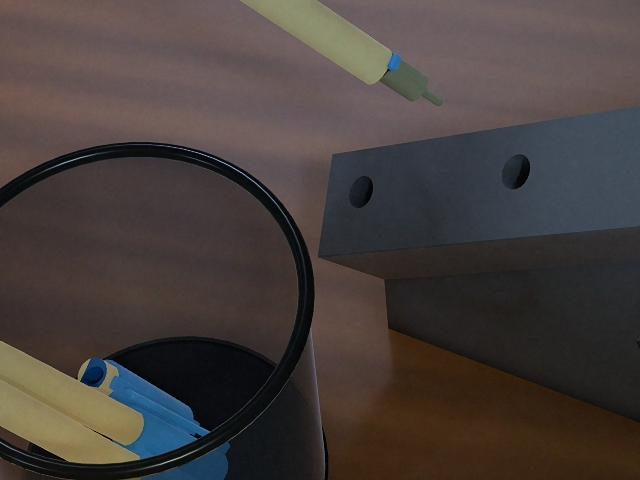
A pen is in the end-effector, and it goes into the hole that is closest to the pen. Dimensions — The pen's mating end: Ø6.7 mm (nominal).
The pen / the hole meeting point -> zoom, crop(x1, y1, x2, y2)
crop(310, 10, 570, 270)
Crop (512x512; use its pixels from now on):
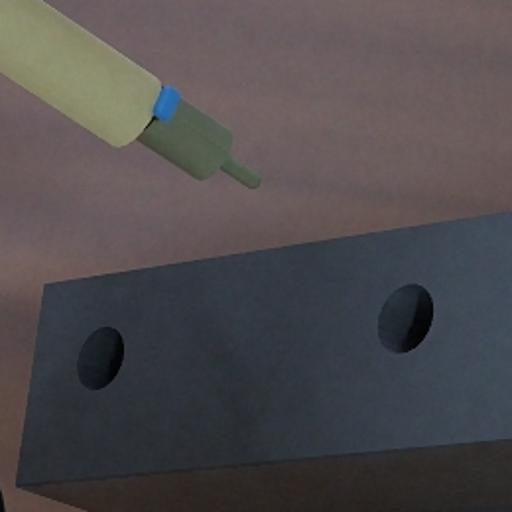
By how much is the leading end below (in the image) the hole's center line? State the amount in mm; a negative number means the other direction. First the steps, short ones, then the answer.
Leading end at [259, 184], hole at [405, 318]
Gap along the axis ≈ 28.1 mm
Pushed straight in, it lands at [418, 256]
Its miss has a component of 62.7 px toward the top of the picture
Scale that way ≈ 8.42 px/mm
Offset = 62.7 / 8.42 = 7.4 mm
Final answer: -7.4
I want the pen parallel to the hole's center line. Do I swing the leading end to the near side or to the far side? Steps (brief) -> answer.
If it were straight, the pen would be seen about 48° from end-on
It's seen about 61° from end-on
Its back end leans 61 - 48 = 13° to the far side, so its leading end points to the near side
Final answer: Far side
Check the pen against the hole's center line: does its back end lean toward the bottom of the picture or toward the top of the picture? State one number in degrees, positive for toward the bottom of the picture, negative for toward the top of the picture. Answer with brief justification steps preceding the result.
Leading end at [259, 184]
30 mm back along its center line: [60, 52]
If it were straight, that would be at [71, 100]
The difference has a component of 40.9 px toward the top of the picture
At about 9.24 px/mm, that's 40.9 / 9.24 = 4.4 mm
Its back end leans asin(4.4 / 30) = 8° that way, so its leading end points toward the bottom of the picture
Final answer: -8
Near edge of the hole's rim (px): [429, 329]
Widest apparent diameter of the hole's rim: 73 px
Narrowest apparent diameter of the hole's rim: 52 px
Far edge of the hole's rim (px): [381, 308]
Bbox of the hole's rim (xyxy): [377, 283, 433, 353]
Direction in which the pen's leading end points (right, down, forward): [0.76, 0.45, 0.47]
